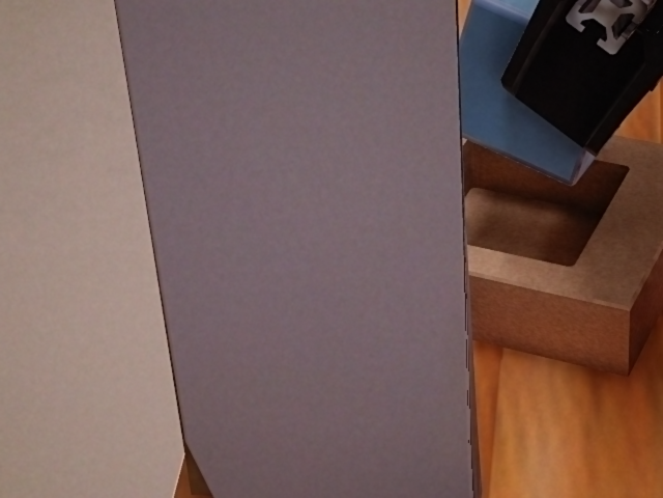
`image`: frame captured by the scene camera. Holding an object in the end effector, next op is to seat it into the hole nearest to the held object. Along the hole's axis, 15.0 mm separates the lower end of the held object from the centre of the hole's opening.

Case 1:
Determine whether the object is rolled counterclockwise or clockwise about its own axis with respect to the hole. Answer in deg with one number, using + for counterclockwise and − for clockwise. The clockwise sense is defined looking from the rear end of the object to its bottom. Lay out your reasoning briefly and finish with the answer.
Across its bottom, its midline runs from [460, 97] to [597, 158]
Matched to the hole, that would run from [460, 97] to [597, 157]
So it's rolled about 1° clockwise
=> -1
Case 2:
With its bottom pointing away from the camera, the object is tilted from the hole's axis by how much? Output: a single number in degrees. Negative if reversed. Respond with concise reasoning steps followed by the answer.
Bottom at [528, 127]
10 mm back along its center line: [542, 84]
If it were straight, that would be at [527, 83]
The difference has a component of 1.3 px away from the camera
At about 2.84 px/mm, that's 1.3 / 2.84 = 0.5 mm
Its rear end leans asin(0.5 / 10) = 3° that way, so its bottom points toward the camera
=> -3
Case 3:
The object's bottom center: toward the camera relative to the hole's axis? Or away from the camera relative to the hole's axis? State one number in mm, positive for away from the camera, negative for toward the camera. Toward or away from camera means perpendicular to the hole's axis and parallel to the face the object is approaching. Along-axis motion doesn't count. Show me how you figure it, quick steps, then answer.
Bottom at [528, 127], hole at [519, 198]
Gap along the axis ≈ 15.0 mm
Pushed straight in, it lands at [529, 190]
Its miss has a component of 8.0 px away from the camera
Scale that way ≈ 2.96 px/mm
Offset = 8.0 / 2.96 = 2.7 mm
=> 2.7
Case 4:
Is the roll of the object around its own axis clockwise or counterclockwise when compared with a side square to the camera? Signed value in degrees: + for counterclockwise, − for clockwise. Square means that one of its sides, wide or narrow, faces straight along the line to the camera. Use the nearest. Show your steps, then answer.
Across its bottom, its midline runs from [460, 97] to [597, 158]
Square to the camera, that would run from [456, 103] to [600, 151]
So it's rolled about 12° clockwise
=> -12
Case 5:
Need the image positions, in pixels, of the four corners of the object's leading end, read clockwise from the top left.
[488, 68], [621, 127], [571, 190], [431, 127]
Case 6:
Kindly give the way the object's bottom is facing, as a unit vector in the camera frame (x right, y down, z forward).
[-0.22, 0.79, 0.57]
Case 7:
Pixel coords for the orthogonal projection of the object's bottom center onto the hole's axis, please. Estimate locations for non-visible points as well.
[518, 135]
